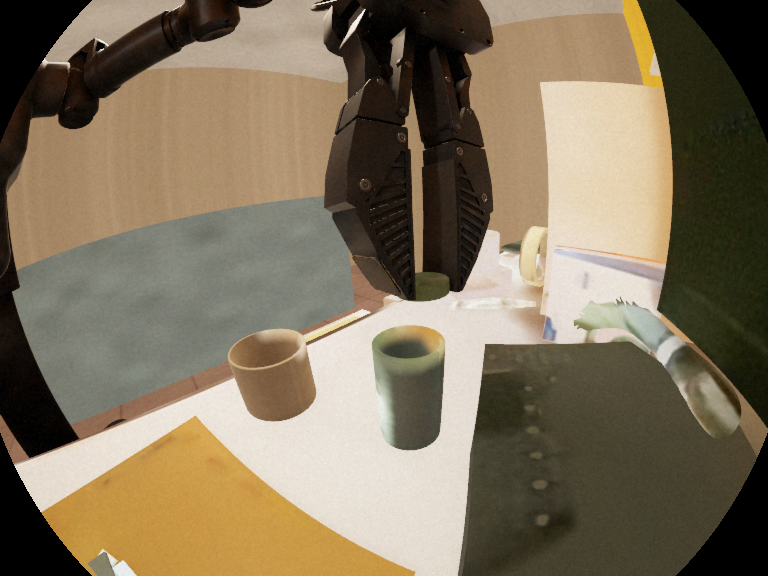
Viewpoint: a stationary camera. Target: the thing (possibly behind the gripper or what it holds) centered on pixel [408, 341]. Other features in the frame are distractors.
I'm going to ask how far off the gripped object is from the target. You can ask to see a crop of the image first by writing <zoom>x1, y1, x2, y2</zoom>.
<zoom>350, 230, 490, 370</zoom>
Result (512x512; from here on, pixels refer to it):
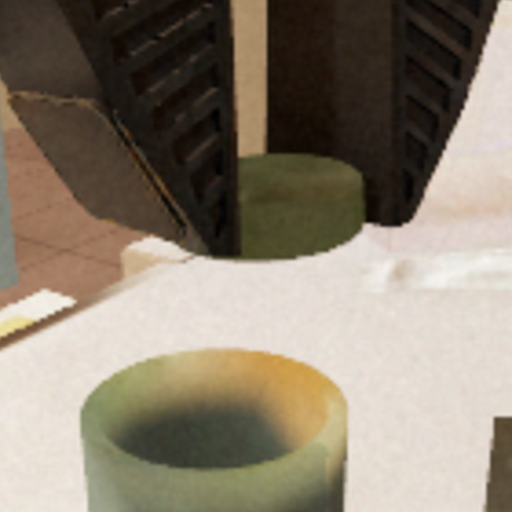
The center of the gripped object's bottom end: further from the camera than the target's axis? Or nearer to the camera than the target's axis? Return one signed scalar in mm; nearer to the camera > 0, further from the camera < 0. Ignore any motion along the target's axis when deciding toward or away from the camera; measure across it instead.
-2
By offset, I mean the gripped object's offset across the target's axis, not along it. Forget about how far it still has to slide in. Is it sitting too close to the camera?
No
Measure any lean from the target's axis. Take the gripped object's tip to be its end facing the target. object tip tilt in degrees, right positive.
2
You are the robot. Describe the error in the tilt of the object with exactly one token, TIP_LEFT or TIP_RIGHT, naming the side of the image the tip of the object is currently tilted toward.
TIP_RIGHT
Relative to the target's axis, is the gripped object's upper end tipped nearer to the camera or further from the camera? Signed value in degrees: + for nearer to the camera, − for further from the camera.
-1
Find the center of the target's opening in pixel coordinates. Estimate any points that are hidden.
(213, 406)
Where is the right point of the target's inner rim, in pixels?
(331, 403)
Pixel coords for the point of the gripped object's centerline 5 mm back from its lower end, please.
(264, 192)
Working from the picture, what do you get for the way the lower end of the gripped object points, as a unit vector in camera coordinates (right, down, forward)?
[0.10, 0.95, 0.29]
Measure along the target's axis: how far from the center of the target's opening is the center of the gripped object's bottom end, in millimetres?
26 mm
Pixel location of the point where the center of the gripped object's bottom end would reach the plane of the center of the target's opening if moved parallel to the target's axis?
(268, 399)
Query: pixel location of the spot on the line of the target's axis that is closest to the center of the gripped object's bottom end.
(207, 235)
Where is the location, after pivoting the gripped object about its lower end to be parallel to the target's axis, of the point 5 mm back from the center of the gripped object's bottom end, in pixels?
(265, 192)
